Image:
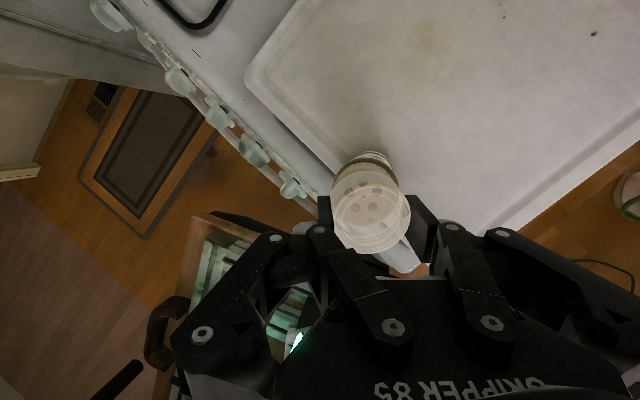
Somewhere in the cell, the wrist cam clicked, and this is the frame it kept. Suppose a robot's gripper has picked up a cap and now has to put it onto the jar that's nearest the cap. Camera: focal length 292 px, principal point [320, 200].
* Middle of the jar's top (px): [363, 196]
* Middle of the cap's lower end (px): [364, 206]
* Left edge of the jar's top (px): [331, 195]
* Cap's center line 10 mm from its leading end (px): [367, 213]
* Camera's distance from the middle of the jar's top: 18.0 cm
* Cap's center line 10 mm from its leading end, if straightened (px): [363, 210]
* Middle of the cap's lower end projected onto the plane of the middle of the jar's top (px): [365, 203]
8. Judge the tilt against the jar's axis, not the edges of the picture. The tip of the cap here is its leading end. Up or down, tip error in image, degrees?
Up 12°
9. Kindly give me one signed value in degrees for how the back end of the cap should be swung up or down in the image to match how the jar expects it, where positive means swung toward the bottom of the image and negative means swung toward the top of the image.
-12°
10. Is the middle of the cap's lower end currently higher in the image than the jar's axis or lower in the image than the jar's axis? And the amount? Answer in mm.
Lower, 4.2 mm
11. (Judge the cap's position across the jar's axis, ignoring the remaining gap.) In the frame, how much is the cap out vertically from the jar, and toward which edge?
4.2 mm, toward the bottom edge
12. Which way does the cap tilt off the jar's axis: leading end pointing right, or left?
Left
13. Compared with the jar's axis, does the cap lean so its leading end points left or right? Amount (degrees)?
Left, 13°
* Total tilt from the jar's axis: 18°
